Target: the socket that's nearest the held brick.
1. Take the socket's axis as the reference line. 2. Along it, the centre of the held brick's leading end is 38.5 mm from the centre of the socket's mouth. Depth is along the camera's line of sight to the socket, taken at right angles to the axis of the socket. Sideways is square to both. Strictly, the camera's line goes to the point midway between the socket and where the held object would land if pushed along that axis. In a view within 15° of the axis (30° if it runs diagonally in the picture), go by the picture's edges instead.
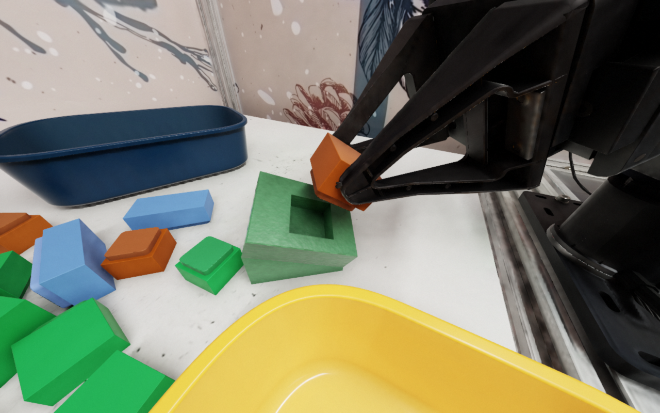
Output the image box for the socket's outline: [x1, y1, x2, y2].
[288, 194, 333, 239]
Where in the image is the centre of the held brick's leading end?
(330, 190)
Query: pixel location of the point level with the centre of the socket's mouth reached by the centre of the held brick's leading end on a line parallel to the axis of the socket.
(308, 223)
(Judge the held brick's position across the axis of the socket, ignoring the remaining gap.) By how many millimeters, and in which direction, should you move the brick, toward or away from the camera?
8 mm away from the camera
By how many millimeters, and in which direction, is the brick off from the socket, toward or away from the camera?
8 mm toward the camera
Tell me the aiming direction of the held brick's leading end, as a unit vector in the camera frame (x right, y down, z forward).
[-0.57, 0.68, 0.46]
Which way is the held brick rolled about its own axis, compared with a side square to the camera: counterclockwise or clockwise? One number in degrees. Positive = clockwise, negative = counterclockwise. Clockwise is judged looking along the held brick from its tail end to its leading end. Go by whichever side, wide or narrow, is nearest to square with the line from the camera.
-31.8
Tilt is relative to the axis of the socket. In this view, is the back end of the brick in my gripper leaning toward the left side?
No
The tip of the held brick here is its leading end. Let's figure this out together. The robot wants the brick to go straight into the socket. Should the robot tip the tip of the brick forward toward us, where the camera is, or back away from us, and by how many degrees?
Back away from us, 17.1 degrees.
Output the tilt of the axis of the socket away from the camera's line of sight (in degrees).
39.6 degrees
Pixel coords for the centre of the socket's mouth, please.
(312, 216)
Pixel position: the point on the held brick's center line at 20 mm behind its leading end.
(351, 164)
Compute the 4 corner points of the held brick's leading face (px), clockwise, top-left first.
(309, 169), (342, 186), (353, 213), (315, 196)
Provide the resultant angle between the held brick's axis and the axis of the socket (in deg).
17.5 degrees
